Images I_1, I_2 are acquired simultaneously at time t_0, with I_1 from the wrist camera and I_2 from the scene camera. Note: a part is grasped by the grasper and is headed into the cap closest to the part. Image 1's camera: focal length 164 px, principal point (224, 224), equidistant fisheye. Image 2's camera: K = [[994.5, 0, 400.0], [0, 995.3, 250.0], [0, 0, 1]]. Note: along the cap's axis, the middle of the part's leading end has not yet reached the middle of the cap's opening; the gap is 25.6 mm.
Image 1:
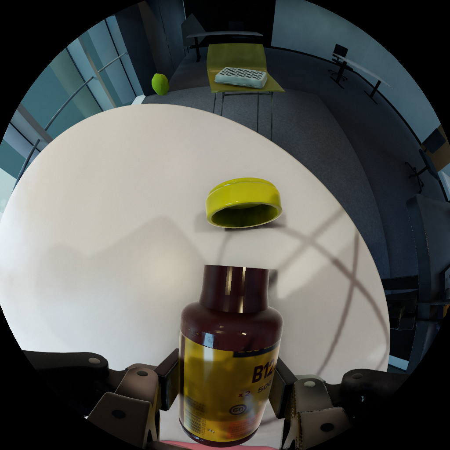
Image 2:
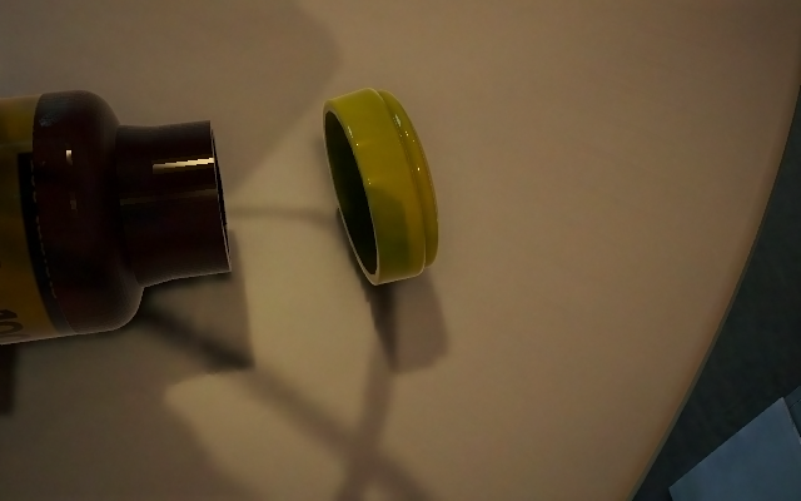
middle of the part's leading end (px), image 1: (236, 268)
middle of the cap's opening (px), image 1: (244, 217)
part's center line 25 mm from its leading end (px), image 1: (232, 318)
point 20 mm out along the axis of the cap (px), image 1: (249, 255)
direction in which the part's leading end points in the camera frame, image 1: [0.09, -0.95, 0.29]
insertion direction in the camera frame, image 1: [-0.07, -0.96, 0.29]
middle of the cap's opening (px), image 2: (349, 193)
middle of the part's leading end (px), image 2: (220, 195)
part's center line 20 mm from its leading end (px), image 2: (121, 207)
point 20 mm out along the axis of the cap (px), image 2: (256, 219)
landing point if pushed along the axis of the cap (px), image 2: (340, 164)
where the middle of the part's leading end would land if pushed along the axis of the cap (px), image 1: (232, 217)
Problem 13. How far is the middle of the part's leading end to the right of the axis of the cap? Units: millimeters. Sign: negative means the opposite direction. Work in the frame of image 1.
-7
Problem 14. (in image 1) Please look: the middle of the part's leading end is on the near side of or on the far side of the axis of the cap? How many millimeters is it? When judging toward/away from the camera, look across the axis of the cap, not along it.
near side, 2 mm
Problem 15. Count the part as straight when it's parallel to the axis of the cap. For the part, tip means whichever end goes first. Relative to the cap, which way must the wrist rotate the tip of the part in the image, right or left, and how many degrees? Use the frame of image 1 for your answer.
Left, 9 degrees
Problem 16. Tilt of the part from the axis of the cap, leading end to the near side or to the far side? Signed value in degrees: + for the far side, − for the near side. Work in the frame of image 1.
1
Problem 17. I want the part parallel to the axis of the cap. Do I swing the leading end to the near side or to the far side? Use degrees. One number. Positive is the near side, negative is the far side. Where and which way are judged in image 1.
1
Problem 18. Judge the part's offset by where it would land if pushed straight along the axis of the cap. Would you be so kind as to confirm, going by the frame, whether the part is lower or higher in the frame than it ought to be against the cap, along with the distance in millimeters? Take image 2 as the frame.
Higher, 6 mm
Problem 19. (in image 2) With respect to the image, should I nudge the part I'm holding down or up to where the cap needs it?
down
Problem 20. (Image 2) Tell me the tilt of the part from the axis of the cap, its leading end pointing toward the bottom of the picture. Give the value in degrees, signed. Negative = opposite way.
8
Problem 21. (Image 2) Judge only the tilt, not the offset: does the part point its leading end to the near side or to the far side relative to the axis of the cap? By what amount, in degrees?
near side, 4°
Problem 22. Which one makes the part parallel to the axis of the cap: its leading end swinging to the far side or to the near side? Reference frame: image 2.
far side
